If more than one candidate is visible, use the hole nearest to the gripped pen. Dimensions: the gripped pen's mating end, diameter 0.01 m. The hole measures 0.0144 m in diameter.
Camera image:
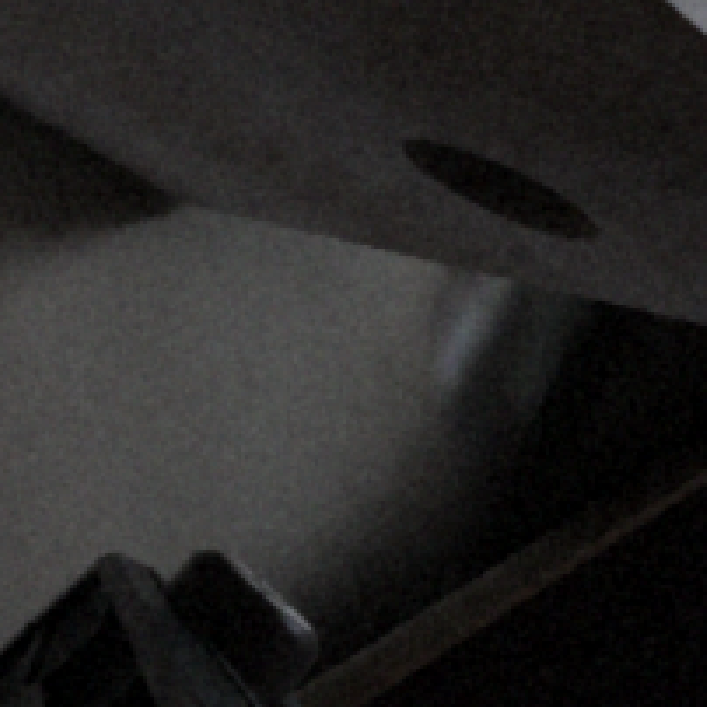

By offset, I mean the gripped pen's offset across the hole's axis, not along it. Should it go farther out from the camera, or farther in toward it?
Farther out from the camera, 2.0 mm.
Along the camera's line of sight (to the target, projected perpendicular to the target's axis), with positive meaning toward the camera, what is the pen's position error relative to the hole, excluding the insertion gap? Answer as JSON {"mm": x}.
{"mm": 2.0}
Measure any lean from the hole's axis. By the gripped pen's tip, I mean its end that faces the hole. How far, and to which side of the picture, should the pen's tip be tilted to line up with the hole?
14.1° to the left
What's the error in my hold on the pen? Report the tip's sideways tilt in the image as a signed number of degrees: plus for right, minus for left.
14.1°
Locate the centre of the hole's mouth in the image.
(499, 190)
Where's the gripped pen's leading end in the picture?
(267, 590)
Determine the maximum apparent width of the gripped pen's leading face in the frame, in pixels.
163
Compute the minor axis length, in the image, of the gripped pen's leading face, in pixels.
13
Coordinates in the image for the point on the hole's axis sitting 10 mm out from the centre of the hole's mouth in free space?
(435, 326)
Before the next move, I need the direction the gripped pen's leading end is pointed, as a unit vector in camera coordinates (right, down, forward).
[0.64, -0.74, 0.18]
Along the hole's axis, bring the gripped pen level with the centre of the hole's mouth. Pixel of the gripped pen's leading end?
(468, 168)
